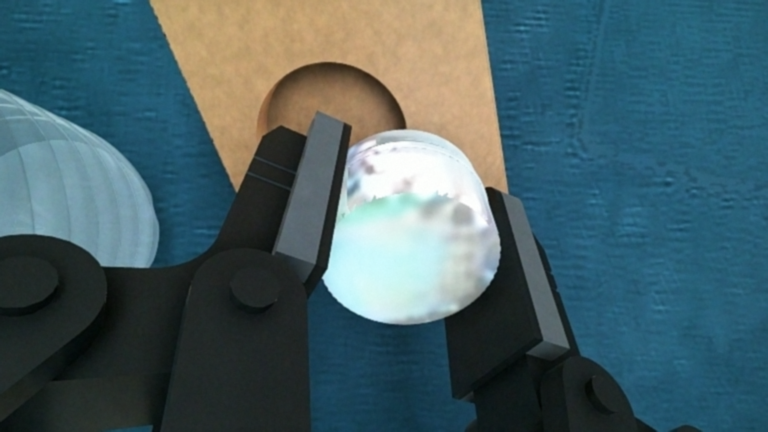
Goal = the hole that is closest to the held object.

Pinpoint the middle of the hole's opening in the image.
[332, 142]

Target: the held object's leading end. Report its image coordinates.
[401, 200]

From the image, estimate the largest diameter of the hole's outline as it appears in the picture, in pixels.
155 px

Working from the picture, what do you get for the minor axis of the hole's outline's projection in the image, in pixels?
145 px

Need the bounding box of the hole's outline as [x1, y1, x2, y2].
[256, 62, 408, 211]

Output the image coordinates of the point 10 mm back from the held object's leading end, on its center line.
[405, 231]

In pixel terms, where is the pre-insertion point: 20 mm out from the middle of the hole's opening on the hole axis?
[323, 171]

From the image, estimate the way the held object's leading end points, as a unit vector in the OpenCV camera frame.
[-0.04, -0.60, 0.80]

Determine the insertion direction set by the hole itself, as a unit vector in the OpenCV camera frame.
[-0.01, -0.45, 0.89]

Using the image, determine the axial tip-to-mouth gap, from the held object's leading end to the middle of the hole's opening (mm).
26.1 mm

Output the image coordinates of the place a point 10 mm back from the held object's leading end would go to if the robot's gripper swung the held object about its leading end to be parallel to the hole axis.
[404, 223]

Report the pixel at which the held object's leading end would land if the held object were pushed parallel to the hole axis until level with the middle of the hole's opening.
[396, 157]

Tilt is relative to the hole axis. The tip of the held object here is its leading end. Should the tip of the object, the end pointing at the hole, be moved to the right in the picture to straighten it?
Yes

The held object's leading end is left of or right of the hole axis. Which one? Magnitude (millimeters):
Right, 16.4 mm

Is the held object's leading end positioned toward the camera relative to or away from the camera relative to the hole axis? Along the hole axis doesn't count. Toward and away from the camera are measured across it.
Away

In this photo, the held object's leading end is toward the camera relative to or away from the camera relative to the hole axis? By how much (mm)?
Away, 2.4 mm

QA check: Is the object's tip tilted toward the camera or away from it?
The tip is tilted 10° toward the camera.

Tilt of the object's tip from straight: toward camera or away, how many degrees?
Toward, 10°
